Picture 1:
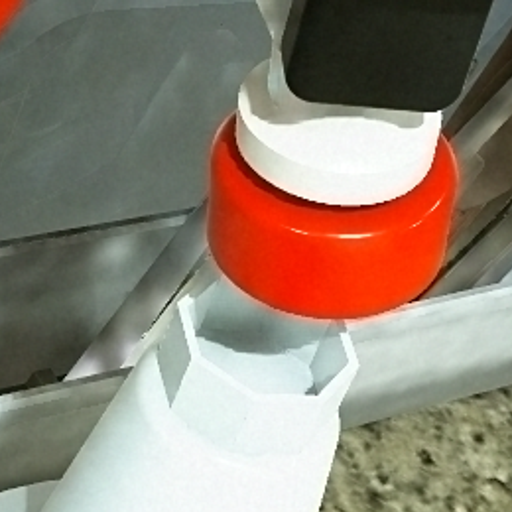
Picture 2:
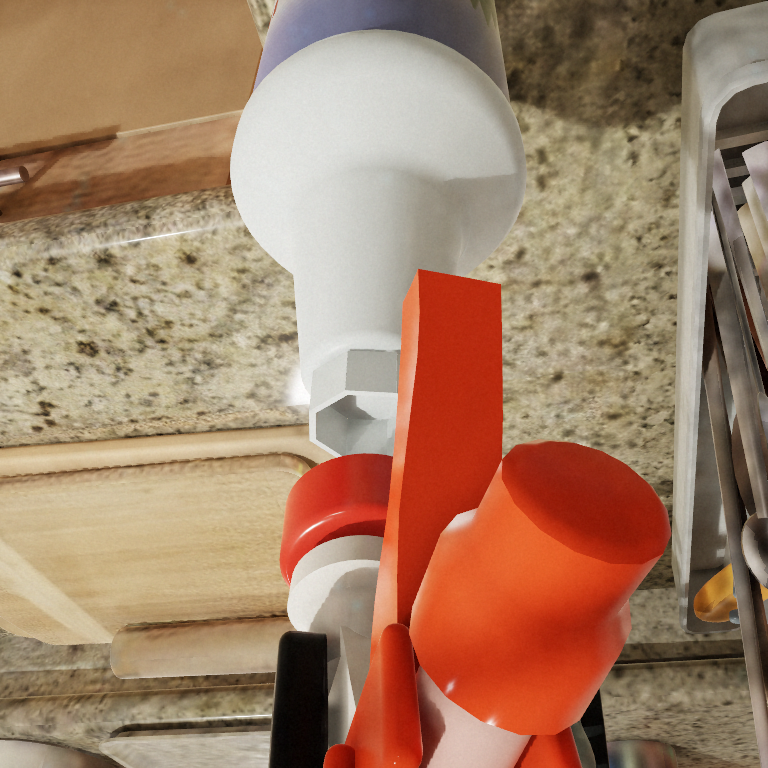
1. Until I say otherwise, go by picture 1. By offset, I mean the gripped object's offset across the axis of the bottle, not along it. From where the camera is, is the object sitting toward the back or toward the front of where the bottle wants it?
back

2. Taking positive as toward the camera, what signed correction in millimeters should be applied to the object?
+1 mm

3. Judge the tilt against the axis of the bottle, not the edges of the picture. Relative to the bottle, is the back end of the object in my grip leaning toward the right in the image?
No

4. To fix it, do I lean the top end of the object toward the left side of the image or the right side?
Right side

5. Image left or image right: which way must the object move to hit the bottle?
Image left

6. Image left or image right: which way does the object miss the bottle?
Image right

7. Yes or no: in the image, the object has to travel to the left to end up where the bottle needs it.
Yes

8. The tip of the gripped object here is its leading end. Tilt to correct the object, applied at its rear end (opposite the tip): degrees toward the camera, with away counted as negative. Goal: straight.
-6°
